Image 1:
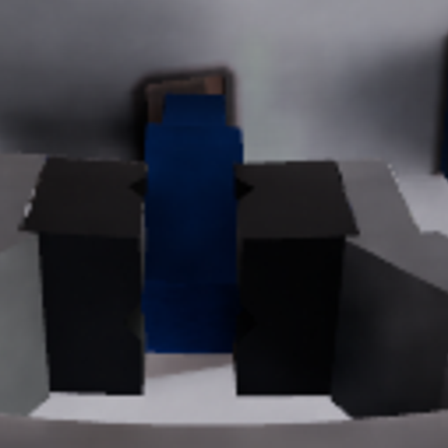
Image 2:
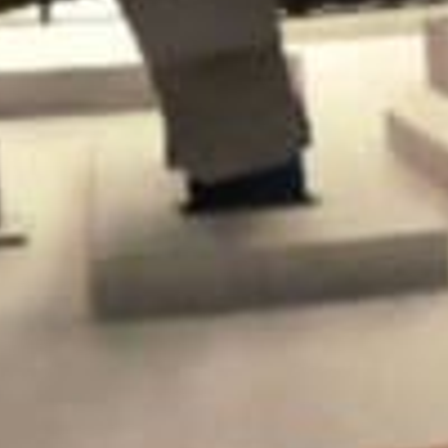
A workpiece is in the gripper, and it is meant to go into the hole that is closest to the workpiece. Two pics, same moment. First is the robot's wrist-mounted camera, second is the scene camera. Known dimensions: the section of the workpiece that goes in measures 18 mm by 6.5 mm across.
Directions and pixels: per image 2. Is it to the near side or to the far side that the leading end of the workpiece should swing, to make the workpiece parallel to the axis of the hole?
Near side
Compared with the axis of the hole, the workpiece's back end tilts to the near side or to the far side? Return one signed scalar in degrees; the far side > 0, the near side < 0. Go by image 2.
-11
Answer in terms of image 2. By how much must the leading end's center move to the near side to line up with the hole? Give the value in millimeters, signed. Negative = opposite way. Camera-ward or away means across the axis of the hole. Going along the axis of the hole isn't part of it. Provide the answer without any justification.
0.3
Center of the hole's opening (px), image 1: (189, 153)
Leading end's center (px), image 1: (194, 159)
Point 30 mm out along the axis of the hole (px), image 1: (255, 347)
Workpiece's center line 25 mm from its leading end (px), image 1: (193, 312)
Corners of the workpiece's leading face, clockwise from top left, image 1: (164, 92), (224, 93), (222, 220), (166, 219)
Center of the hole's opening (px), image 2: (247, 204)
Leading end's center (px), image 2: (247, 196)
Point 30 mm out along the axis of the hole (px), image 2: (236, 11)
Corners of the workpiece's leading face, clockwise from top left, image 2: (188, 194), (302, 181), (307, 197), (190, 211)
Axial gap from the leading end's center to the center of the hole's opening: 1.2 mm
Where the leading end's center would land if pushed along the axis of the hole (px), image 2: (247, 204)
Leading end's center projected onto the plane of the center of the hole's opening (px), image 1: (192, 153)
